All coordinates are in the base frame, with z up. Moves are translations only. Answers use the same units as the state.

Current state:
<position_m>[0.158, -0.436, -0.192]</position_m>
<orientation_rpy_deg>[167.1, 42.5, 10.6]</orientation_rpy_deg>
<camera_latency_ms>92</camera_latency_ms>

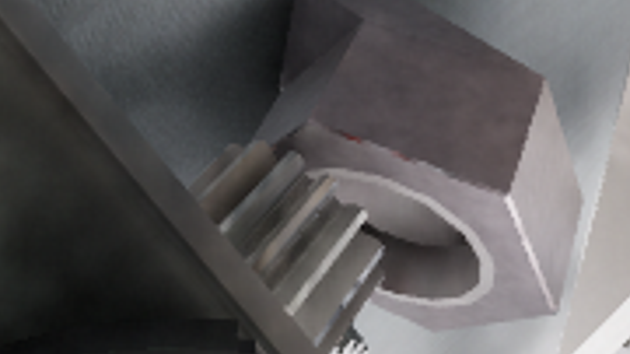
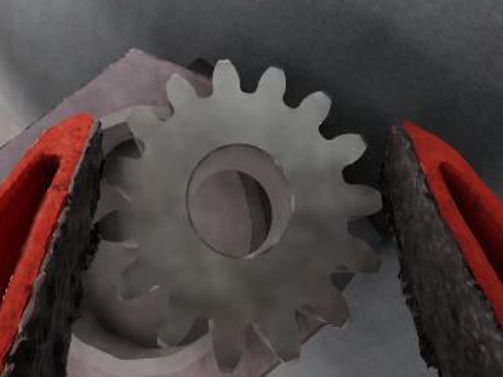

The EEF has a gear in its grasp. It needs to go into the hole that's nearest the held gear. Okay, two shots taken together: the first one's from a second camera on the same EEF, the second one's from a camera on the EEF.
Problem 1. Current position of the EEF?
[0.158, -0.436, -0.192]
